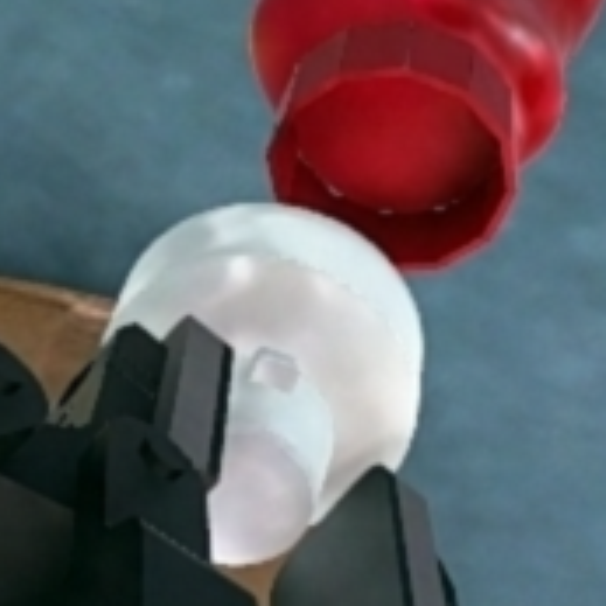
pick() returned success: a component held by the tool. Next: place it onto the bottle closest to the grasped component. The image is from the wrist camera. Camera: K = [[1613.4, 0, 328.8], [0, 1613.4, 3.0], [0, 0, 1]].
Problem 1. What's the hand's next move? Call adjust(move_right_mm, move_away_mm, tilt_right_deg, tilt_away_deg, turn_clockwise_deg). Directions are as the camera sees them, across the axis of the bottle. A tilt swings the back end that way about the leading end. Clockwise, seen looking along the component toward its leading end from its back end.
adjust(12.8, -15.3, 0, 7, 0)
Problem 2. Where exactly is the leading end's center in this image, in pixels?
[269, 337]
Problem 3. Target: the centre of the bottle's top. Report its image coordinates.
[391, 174]
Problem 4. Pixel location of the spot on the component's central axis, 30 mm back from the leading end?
[236, 475]
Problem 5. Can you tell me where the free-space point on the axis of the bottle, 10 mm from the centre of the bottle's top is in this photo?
[385, 216]
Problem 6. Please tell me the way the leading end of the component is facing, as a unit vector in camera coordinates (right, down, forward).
[0.10, -0.36, 0.93]
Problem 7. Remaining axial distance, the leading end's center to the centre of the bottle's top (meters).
0.0213 m
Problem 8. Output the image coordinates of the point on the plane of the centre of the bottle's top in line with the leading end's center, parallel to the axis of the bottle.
[290, 243]
